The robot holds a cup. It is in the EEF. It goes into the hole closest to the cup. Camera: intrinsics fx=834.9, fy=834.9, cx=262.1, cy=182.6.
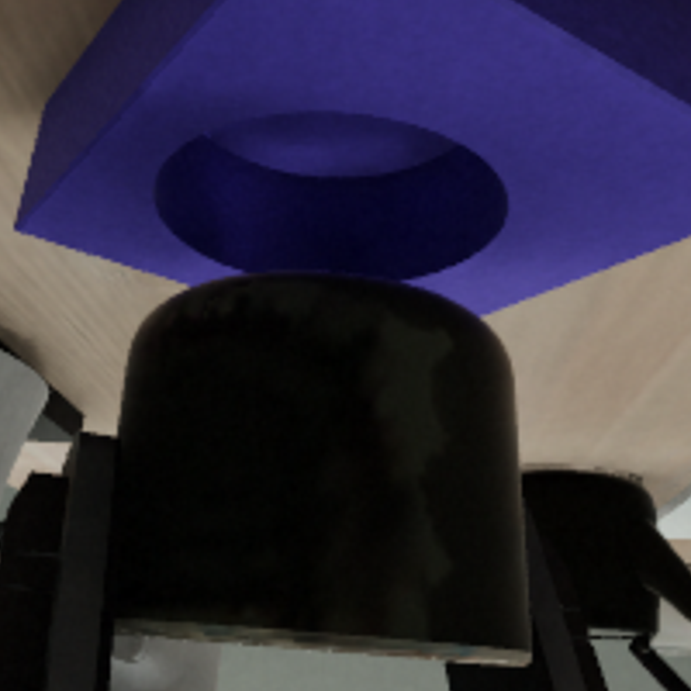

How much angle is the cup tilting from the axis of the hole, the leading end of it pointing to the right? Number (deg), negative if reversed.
0
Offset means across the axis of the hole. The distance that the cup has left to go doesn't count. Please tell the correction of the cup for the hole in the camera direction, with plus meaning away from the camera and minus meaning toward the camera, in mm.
+4.3 mm
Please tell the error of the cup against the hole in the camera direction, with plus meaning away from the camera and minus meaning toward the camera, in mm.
-4.3 mm
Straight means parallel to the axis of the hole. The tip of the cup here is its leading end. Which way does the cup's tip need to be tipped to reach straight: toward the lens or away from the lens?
Away from the lens, by 2°.
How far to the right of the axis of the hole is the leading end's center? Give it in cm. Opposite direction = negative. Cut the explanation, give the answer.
-0.06
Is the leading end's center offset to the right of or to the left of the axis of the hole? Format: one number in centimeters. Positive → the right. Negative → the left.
-0.06
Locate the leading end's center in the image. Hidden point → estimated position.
(319, 329)
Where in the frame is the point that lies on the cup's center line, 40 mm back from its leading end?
(308, 615)
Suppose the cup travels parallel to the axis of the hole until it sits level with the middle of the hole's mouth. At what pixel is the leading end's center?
(324, 201)
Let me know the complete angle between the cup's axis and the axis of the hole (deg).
2°
